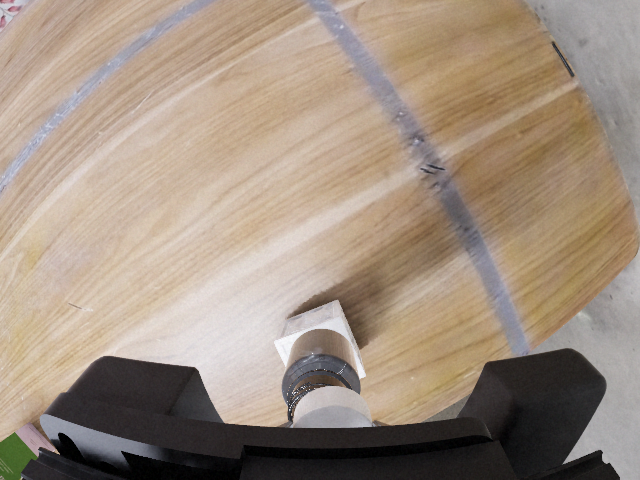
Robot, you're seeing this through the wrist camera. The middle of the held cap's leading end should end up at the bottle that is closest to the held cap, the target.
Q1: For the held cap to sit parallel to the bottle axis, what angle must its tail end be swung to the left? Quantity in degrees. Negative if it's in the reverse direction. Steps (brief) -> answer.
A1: Leading end at (332, 418)
10 mm back along its center line: (332, 429)
If it were straight, that would be at (332, 429)
The difference has a component of 0.1 px to the right
At about 2.17 px/mm, that's 0.1 / 2.17 = 0.0 mm
Its tail end leans asin(0.0 / 10) = 0° that way
Final answer: 0
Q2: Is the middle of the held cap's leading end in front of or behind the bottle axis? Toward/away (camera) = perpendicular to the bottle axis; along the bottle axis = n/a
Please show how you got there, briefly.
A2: Leading end at (332, 418), bottle at (320, 417)
Gap along the axis ≈ 4.2 mm
Pushed straight on, it lands at (332, 413)
Its miss has a component of 3.3 px toward the viewer
Scale that way ≈ 1.6 px/mm
Offset = 3.3 / 1.6 = 2.1 mm
Final answer: In front
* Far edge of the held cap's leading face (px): (331, 446)
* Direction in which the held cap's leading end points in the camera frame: [0.01, -0.04, 1.00]
